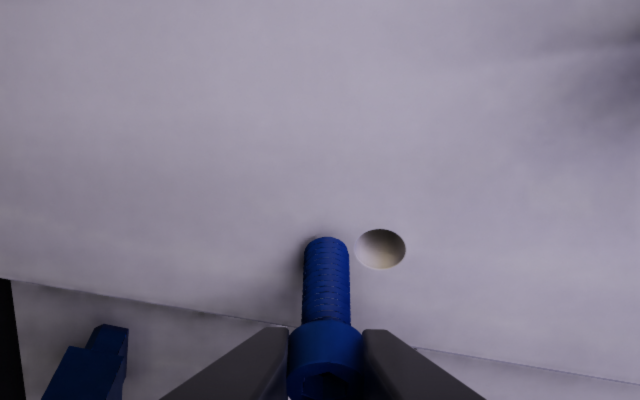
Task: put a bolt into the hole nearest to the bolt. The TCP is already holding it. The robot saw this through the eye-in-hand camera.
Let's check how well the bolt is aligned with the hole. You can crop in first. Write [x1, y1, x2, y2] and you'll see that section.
[200, 140, 460, 400]
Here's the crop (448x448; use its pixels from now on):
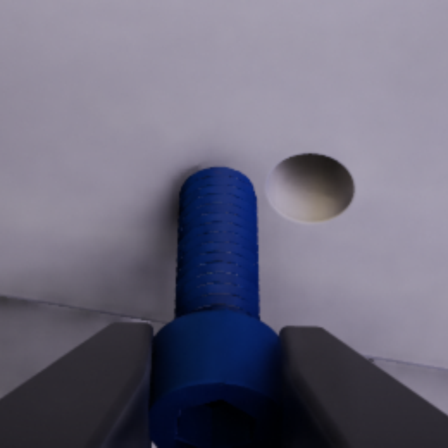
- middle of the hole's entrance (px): [310, 189]
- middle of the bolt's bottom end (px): [218, 194]
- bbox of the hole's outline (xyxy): [267, 154, 353, 222]
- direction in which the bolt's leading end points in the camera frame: [0.01, -0.65, 0.76]
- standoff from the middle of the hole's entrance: 2 mm
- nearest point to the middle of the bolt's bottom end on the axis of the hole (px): [309, 200]
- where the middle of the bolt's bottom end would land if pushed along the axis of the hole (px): [219, 183]
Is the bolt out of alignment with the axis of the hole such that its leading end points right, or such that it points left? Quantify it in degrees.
4 degrees left
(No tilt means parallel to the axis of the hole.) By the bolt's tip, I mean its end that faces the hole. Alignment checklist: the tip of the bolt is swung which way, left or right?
left
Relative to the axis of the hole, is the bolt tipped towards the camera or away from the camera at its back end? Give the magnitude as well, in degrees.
7 degrees away
